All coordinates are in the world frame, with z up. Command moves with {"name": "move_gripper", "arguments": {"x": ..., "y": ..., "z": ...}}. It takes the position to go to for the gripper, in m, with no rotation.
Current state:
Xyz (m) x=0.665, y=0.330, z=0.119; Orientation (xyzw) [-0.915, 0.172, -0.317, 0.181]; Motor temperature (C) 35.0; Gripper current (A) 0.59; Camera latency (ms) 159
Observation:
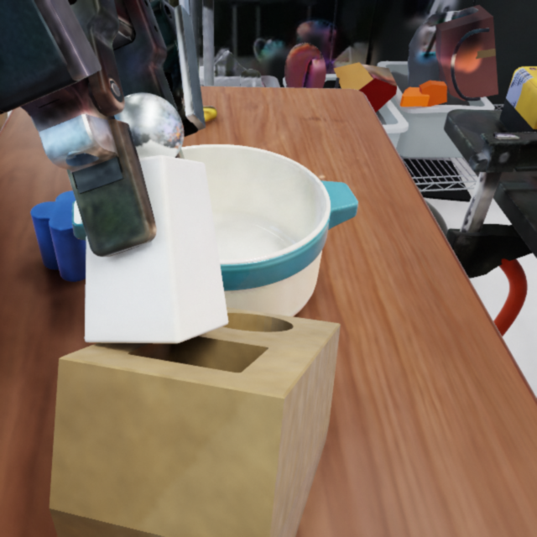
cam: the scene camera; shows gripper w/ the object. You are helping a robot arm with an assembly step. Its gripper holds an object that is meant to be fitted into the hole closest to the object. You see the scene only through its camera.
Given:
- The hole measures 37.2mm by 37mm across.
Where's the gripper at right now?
x=0.665, y=0.330, z=0.119
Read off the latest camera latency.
159 ms
